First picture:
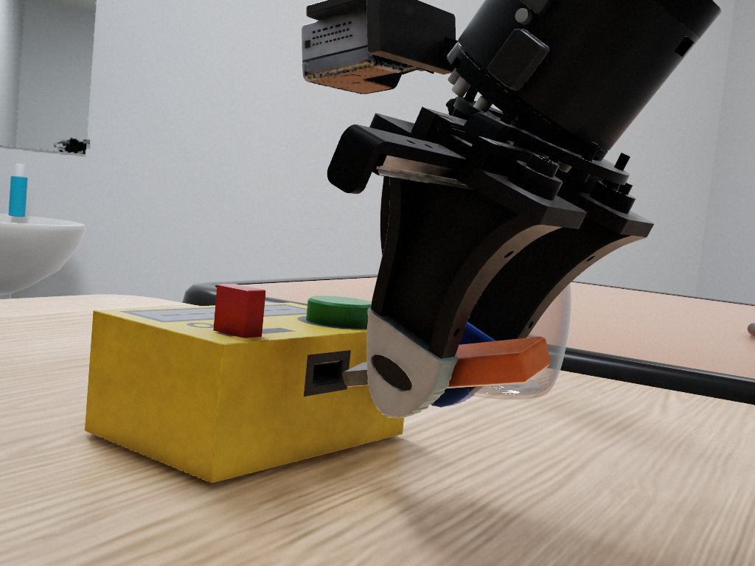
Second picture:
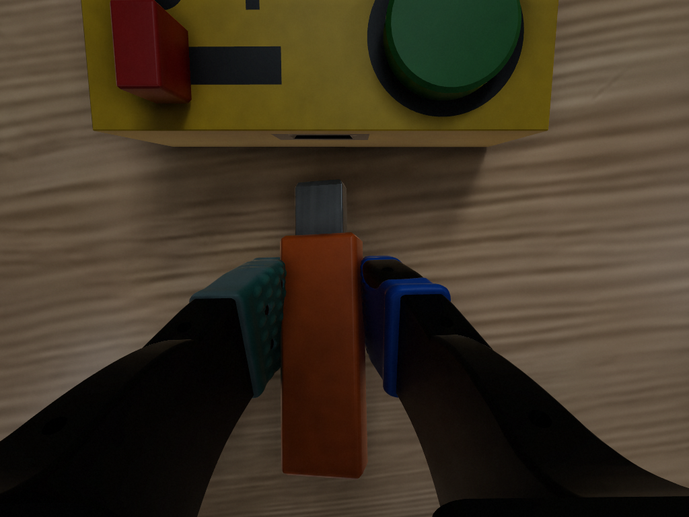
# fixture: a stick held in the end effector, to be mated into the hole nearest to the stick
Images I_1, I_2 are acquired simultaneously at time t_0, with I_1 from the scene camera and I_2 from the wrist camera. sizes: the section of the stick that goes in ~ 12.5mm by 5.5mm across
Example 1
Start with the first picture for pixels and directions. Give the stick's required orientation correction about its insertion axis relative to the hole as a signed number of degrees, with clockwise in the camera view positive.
11°
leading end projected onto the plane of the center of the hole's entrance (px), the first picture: (327, 368)
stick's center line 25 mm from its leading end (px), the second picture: (322, 278)
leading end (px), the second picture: (320, 182)
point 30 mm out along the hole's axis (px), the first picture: (393, 389)
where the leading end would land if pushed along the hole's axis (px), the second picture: (320, 136)
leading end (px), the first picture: (352, 374)
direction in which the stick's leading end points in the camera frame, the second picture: [-0.02, -1.00, 0.10]
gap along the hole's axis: 11.6 mm
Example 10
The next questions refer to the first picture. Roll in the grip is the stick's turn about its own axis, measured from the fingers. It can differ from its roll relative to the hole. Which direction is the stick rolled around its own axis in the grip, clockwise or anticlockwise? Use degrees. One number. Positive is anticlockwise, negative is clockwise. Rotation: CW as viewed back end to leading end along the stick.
11
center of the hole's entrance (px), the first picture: (327, 372)
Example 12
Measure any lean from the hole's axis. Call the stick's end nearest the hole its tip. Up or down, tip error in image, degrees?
Down 15°
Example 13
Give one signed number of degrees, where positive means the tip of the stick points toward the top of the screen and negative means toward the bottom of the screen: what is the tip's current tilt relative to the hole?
-15
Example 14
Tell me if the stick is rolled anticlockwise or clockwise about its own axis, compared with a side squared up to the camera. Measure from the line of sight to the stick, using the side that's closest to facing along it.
anticlockwise
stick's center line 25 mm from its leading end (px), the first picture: (410, 369)
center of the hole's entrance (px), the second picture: (322, 137)
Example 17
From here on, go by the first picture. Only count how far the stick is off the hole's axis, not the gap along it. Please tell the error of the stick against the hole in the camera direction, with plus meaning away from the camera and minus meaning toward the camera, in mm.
-0.7 mm
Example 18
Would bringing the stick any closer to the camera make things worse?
Yes
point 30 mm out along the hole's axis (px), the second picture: (323, 251)
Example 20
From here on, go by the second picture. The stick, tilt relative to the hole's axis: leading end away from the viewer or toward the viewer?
away
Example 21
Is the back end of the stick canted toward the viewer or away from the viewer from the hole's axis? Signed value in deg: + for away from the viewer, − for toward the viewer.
-15
